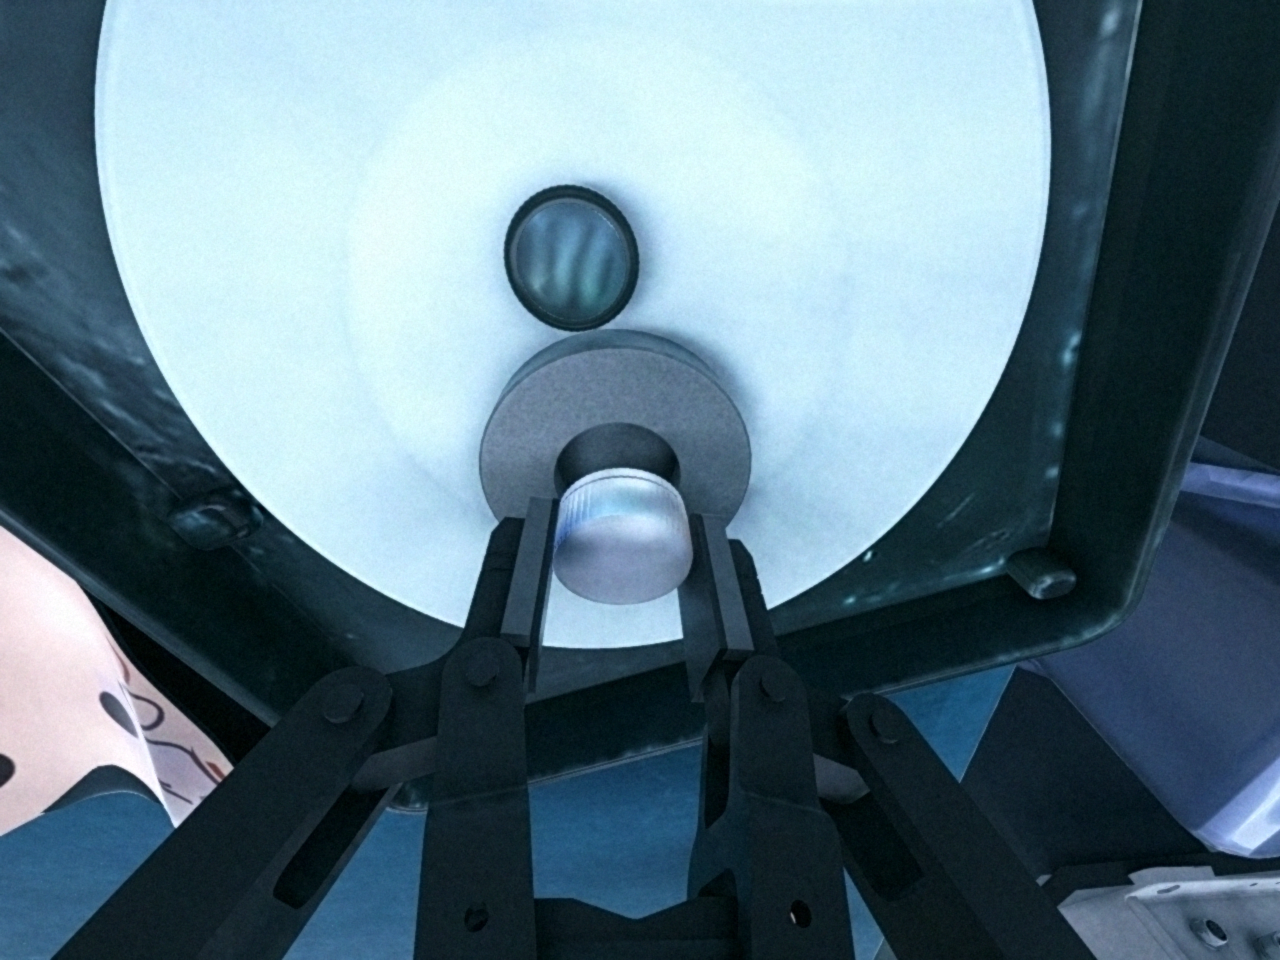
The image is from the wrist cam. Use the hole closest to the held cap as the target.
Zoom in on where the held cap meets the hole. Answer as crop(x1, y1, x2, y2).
crop(510, 380, 740, 610)
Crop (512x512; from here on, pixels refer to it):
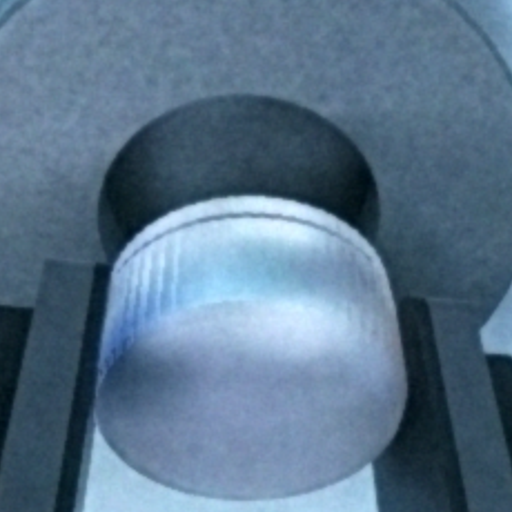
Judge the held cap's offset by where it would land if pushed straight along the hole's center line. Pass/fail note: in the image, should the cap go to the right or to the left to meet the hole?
To the left
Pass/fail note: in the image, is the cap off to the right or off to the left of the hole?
Off to the right
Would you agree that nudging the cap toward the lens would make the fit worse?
No
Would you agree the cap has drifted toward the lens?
No
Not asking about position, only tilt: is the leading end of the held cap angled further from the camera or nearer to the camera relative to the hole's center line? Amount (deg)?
Nearer, 10°
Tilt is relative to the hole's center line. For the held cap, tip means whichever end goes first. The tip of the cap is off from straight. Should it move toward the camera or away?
away
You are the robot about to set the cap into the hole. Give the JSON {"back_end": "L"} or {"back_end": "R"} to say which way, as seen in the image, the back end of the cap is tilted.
{"back_end": "L"}
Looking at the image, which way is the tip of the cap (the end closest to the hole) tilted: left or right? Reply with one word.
right
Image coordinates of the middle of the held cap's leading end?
(249, 299)
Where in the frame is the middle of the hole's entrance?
(239, 222)
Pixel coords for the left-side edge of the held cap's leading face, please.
(108, 303)
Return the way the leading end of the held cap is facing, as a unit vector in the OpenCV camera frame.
[-0.03, -0.67, 0.74]
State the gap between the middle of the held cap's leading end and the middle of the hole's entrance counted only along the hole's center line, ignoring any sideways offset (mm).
15 mm
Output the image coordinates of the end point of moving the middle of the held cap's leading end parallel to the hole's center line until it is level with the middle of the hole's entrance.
(246, 230)
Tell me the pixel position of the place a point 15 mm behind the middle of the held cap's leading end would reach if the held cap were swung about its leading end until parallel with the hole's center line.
(253, 386)
